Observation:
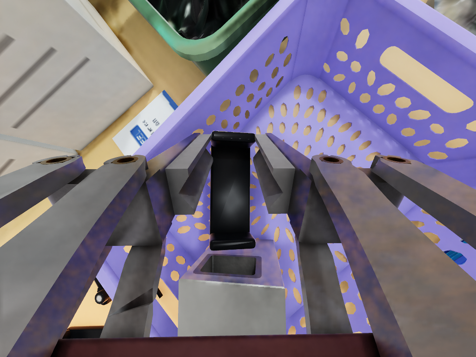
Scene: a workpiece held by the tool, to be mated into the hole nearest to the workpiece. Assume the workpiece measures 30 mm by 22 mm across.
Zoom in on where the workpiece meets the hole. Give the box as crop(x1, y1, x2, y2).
crop(110, 110, 320, 320)
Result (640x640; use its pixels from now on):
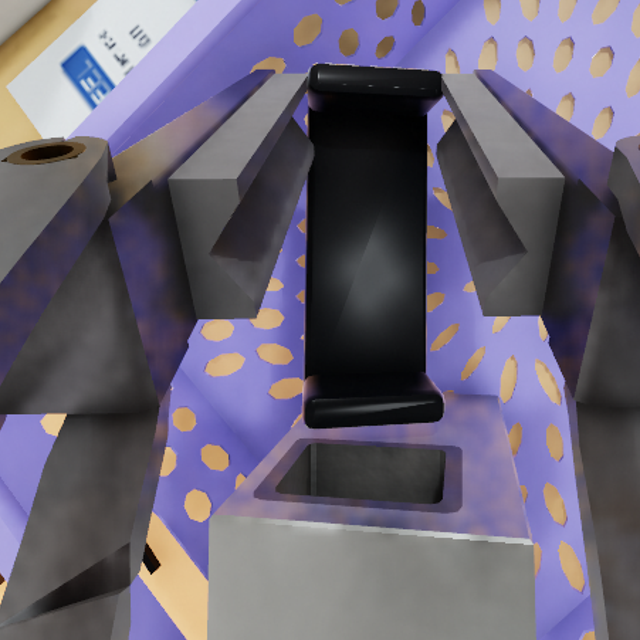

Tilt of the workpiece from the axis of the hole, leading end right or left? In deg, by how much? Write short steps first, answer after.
Leading end at (369, 410)
50 mm back along its center line: (371, 190)
If it were straight, that would be at (369, 190)
The difference has a component of 2.4 px right
At about 4.31 px/mm, that's 2.4 / 4.31 = 0.6 mm
Its back end leans asin(0.6 / 50) = 1° that way, so its leading end points left
=> 1° left

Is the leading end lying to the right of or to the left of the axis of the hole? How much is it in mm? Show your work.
Leading end at (369, 410), hole at (366, 469)
Gap along the axis ≈ 7.0 mm
Pushed straight in, it lands at (369, 442)
Its miss has a component of 2.9 px right
Scale that way ≈ 4.73 px/mm
Offset = 2.9 / 4.73 = 0.6 mm
=> 0.6 mm right

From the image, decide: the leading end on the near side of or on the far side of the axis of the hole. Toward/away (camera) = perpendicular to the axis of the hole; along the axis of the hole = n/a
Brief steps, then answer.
Leading end at (369, 410), hole at (366, 469)
Gap along the axis ≈ 7.0 mm
Pushed straight in, it lands at (369, 442)
Its miss has a component of 27.2 px to the far side
Scale that way ≈ 2.03 px/mm
Offset = 27.2 / 2.03 = 13.4 mm
=> far side

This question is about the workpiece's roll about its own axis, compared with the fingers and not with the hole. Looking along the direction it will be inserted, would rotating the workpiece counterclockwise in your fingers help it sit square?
No

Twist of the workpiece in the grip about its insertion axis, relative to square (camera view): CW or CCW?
CCW

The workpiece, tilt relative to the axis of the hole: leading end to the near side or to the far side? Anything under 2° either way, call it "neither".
neither

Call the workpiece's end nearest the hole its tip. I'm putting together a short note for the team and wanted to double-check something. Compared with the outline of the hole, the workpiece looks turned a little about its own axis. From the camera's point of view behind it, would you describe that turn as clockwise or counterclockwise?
Counterclockwise

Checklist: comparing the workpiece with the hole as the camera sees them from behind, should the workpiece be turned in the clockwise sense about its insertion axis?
Yes

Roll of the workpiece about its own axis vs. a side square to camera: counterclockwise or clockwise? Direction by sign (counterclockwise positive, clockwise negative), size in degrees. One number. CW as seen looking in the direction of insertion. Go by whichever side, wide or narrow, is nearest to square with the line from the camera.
7

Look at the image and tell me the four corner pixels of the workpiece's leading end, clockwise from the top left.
(303, 397), (423, 392), (446, 425), (302, 433)

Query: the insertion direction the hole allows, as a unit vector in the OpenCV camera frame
[0.01, 1.00, -0.07]

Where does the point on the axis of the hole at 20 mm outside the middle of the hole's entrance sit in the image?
(366, 366)
